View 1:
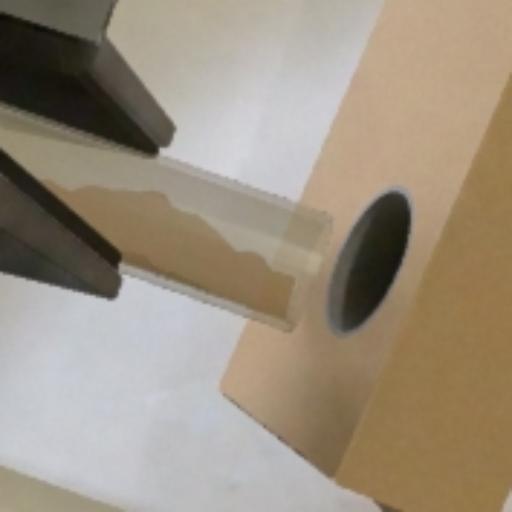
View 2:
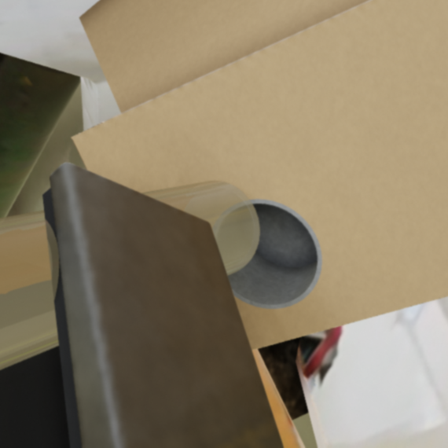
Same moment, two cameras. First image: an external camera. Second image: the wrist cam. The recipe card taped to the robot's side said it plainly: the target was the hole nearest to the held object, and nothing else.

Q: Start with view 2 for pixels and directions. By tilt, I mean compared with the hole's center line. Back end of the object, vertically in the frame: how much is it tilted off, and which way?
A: 11°, up
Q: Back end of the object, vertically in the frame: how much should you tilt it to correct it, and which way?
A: 11°, down
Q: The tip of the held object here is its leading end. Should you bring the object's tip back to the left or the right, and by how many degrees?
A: The left, 9°
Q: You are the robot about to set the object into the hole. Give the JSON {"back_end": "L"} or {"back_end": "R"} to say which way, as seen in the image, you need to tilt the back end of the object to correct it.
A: {"back_end": "R"}
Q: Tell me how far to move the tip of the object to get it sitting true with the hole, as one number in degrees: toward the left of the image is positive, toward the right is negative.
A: 9°
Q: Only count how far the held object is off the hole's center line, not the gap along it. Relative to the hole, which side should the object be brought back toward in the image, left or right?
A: Right
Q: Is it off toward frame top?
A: Yes
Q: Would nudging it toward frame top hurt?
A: Yes
